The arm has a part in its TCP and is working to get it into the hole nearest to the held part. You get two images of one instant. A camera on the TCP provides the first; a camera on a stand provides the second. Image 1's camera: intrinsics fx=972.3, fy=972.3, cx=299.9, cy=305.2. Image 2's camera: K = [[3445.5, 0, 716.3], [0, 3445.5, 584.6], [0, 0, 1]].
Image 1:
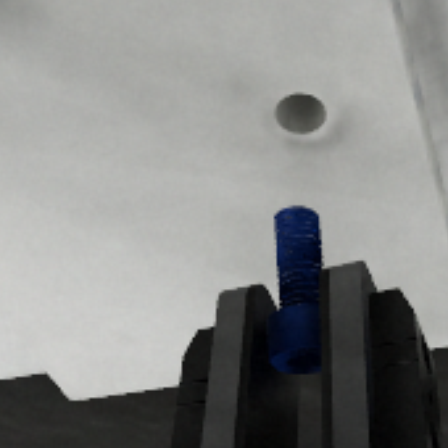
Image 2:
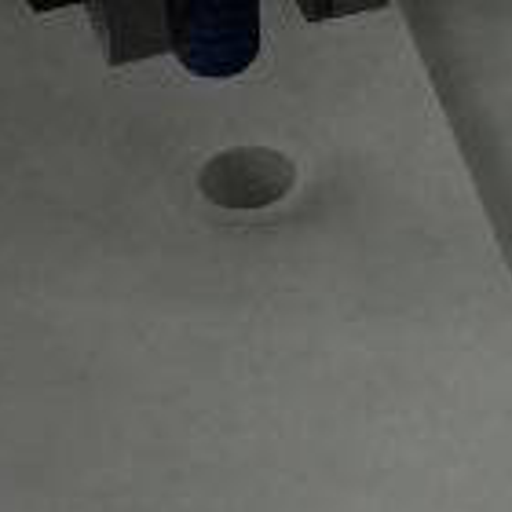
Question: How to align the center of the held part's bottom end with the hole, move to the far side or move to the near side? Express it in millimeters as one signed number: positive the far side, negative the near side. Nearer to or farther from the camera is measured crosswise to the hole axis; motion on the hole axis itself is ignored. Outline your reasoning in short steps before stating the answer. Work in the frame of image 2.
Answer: Image 2: leading end at (217, 44), hole at (247, 175)
Image 1: leading end at (296, 216), hole at (300, 114)
Let g be the gap along the axis, d the offset away from image 2's camera, and s the offset to the right in image 2
s ≈ -0.9 mm
In image 2 it looks 12.0 mm out along the axis: 0.76 g + 0.65 d = 12.0
In image 1 it looks 17.0 mm out along the axis: 0.64 g - 0.76 d - 0.15 s = 17.0
Solving: g = 20.2 mm, d = -5.2 mm
=> 5.2
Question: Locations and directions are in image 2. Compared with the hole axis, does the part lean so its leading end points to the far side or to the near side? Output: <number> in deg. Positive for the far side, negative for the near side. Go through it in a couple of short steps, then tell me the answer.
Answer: If it were straight, the part would be seen about 52° from end-on
It's seen about 35° from end-on
Its tail end leans 52 - 35 = 17° to the near side, so its leading end points to the far side
=> 17
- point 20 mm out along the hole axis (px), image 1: (297, 192)
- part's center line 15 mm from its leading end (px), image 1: (302, 296)
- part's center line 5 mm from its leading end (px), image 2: (215, 11)
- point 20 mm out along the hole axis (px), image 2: (222, 9)
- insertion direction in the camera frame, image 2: [0.01, 0.67, 0.74]
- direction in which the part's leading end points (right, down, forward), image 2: [-0.09, 0.45, 0.89]
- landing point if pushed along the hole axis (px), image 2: (242, 213)
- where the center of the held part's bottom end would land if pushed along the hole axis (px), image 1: (300, 137)
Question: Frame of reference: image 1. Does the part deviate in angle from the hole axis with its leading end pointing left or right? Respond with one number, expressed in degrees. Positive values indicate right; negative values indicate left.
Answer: -6
